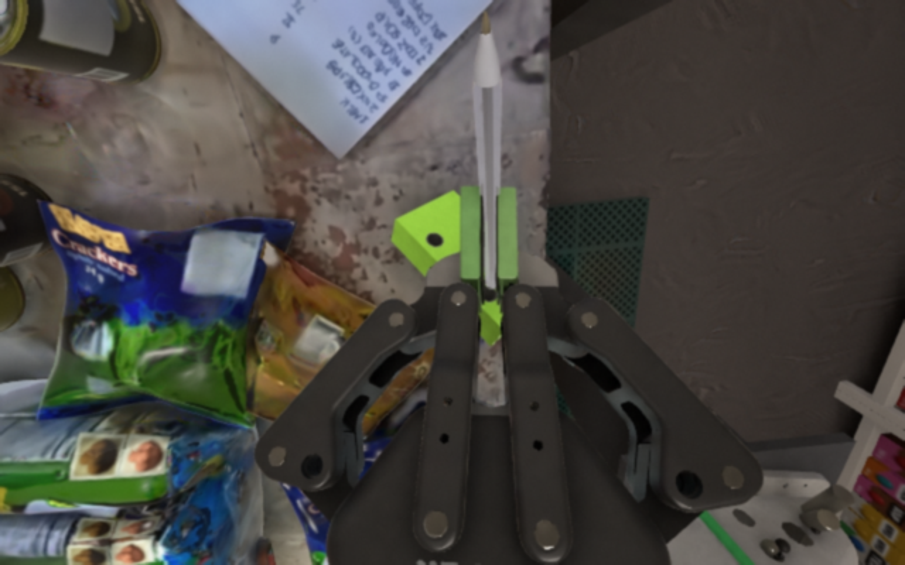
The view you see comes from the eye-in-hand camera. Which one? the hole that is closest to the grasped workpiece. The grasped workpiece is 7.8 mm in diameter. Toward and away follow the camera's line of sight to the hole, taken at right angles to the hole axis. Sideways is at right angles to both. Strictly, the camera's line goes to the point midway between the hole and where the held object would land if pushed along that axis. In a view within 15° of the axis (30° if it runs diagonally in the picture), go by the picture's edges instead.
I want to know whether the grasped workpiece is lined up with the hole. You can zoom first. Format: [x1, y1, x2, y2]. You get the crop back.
[430, 220, 580, 370]
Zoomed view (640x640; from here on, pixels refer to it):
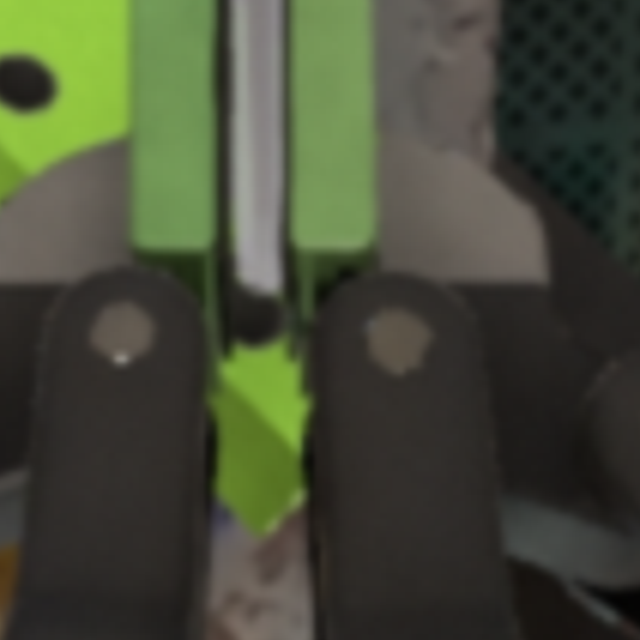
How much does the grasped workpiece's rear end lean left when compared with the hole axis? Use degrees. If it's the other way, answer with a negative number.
12
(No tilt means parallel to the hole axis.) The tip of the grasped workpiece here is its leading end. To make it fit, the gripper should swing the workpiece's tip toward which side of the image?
Left
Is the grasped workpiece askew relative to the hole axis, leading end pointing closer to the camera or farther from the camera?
farther
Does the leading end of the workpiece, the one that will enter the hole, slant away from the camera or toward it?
away
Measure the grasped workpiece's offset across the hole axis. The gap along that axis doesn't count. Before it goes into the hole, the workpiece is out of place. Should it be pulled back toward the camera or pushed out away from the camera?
Pulled back
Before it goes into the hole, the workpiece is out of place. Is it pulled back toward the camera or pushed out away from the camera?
Pushed out
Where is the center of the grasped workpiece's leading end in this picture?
(266,270)
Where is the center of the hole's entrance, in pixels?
(248,313)
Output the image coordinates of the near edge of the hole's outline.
(233,337)
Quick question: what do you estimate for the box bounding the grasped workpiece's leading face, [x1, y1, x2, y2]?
[235, 242, 297, 298]
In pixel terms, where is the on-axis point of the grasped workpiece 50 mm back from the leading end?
(261,70)
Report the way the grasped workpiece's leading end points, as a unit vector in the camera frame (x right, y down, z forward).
[0.11, 0.40, 0.91]
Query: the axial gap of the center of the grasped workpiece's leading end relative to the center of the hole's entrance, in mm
1.3 mm
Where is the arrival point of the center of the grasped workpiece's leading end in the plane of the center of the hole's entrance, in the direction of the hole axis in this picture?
(262,275)
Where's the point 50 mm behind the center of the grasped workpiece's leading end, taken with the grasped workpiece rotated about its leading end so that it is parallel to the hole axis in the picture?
(429,10)
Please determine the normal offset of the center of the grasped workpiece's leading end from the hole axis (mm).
6.5 mm
